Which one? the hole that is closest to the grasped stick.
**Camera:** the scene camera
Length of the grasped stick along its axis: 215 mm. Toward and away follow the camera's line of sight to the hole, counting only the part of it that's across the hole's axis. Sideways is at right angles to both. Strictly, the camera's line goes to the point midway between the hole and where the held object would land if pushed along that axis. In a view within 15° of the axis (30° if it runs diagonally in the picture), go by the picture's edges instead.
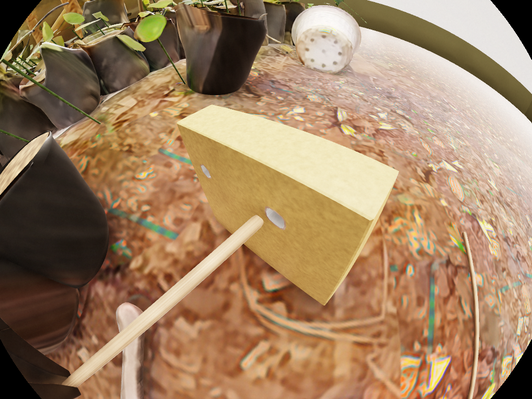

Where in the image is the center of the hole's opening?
(275, 218)

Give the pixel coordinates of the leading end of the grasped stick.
(259, 219)

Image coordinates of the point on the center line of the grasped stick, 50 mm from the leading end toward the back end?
(163, 305)

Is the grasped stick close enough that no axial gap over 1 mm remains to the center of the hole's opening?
no

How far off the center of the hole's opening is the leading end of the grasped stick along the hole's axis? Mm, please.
3.8 mm

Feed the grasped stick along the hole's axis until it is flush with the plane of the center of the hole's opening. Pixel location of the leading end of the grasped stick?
(266, 213)

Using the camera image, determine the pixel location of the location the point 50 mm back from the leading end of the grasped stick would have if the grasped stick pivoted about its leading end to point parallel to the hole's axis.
(162, 303)

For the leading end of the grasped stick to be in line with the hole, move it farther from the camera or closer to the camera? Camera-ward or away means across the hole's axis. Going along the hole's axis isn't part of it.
closer

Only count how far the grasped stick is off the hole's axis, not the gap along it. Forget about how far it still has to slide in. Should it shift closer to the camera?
Yes

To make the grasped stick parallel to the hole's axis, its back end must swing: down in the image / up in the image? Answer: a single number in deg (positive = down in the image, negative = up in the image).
0

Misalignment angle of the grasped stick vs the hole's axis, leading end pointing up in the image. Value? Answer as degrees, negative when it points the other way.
0
